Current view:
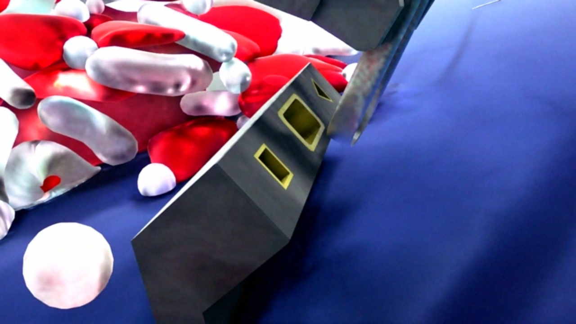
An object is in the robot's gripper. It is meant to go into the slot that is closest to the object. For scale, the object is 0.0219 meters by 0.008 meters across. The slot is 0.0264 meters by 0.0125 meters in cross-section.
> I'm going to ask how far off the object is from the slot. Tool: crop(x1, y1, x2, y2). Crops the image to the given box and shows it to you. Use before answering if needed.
crop(240, 0, 510, 270)
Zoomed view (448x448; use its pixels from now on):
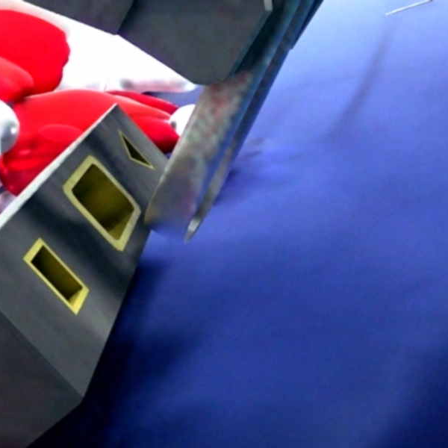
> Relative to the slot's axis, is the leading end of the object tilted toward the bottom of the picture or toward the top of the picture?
Down
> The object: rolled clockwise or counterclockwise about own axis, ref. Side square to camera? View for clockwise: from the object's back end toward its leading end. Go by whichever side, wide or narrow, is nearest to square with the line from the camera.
Clockwise
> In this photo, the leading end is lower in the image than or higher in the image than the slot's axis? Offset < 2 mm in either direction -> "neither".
Lower
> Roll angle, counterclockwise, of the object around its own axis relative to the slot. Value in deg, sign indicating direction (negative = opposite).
-9
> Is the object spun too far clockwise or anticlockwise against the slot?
clockwise
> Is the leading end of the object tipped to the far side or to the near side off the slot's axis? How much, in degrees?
8° to the far side
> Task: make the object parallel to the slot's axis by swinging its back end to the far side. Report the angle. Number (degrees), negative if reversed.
8
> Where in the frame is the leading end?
[167, 234]
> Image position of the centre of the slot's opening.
[104, 199]
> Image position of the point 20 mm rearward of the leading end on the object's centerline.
[213, 140]
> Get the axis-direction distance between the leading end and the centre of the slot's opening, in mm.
5.2
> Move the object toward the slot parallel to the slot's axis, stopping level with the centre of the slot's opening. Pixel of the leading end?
[147, 252]
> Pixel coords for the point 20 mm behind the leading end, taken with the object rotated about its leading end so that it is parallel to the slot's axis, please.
[250, 164]
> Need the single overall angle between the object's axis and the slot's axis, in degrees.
24
